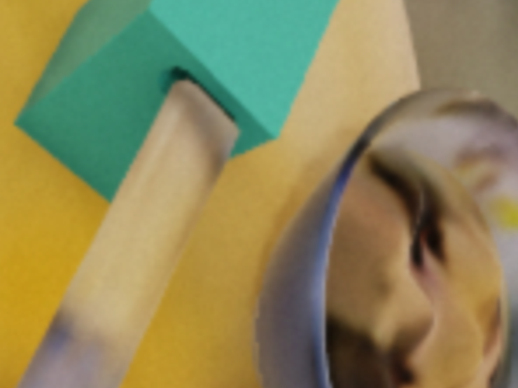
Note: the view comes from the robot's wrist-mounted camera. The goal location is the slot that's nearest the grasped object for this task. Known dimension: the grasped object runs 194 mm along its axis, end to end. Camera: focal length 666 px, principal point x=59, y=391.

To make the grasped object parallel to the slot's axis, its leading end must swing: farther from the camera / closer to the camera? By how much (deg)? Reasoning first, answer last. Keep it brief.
If it were straight, the grasped object would be seen about 51° from end-on
It's seen about 51° from end-on
Its back end leans 51 - 51 = 0°
Answer: 0 deg
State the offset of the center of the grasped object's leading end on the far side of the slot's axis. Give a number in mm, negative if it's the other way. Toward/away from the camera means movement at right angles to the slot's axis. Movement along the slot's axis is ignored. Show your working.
Leading end at x=205, y=111, slot at x=197, y=103
Gap along the axis ≈ 1.9 mm
Pushed straight in, it lands at x=209, y=104
Its miss has a component of 4.4 px closer to the camera
Scale that way ≈ 3.4 px/mm
Offset = 4.4 / 3.4 = 1.3 mm
Answer: -1.3
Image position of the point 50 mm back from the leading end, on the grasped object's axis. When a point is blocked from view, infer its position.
x=105, y=314
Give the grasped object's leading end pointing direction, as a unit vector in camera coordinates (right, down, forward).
[0.43, -0.87, 0.24]
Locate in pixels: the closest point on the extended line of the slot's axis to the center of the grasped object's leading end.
x=193, y=110
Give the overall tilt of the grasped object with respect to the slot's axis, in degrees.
1 deg
